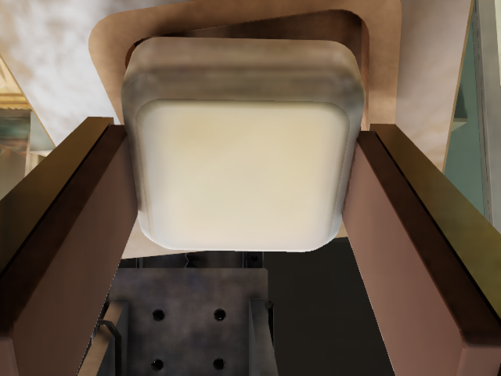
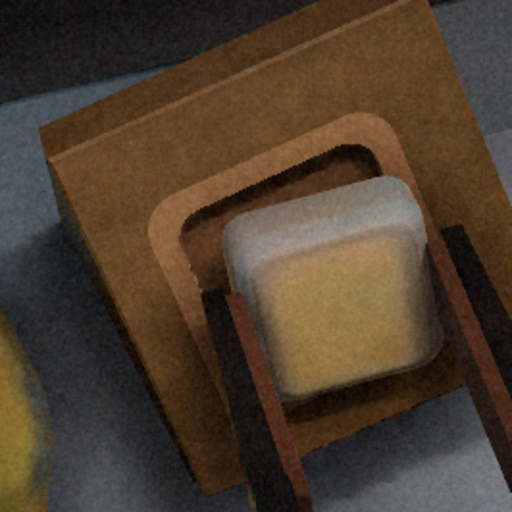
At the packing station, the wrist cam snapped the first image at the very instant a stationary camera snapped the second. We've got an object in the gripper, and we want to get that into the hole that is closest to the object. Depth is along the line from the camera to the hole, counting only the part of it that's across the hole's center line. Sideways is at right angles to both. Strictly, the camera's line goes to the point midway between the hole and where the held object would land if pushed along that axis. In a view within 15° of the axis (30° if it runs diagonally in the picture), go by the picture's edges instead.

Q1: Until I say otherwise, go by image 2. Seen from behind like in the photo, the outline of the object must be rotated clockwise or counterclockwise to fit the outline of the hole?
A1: counterclockwise
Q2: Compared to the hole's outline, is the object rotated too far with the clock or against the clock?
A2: with
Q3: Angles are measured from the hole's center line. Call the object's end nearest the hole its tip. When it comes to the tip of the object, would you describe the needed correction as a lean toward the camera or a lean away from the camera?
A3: Away
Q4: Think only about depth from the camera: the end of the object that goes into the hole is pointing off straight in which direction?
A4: Toward the camera
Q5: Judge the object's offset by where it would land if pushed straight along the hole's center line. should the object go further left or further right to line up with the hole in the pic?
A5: further left
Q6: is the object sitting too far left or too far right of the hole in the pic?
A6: too far right
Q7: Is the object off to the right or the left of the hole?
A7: It's off to the right.
